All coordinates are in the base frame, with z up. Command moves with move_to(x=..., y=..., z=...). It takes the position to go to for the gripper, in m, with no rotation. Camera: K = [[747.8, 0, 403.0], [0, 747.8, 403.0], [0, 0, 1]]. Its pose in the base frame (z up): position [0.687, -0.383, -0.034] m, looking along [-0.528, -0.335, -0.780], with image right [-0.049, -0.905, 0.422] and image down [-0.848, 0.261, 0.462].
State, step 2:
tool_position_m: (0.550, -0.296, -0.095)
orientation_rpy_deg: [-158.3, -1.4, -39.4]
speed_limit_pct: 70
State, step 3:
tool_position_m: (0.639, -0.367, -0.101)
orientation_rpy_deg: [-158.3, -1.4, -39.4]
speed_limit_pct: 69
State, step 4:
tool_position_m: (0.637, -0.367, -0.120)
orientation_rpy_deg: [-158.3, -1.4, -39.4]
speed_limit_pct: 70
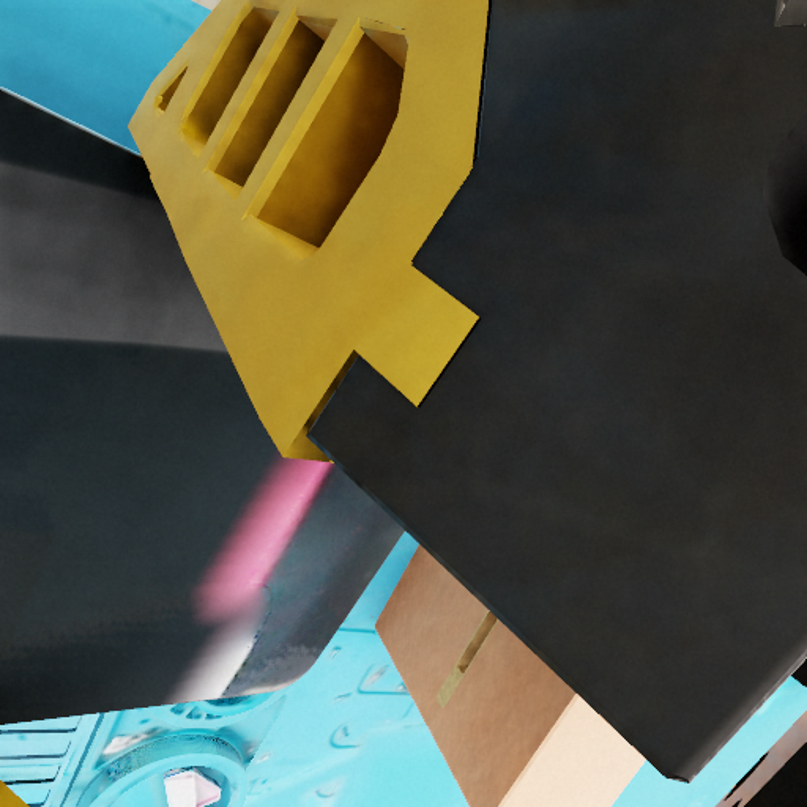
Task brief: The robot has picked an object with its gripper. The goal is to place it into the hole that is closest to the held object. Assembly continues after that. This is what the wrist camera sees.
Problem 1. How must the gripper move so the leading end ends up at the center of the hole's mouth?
move_to(x=0.626, y=-0.399, z=-0.119)

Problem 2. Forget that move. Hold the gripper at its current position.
move_to(x=0.637, y=-0.367, z=-0.120)

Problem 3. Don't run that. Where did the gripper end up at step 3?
(0.639, -0.367, -0.101)
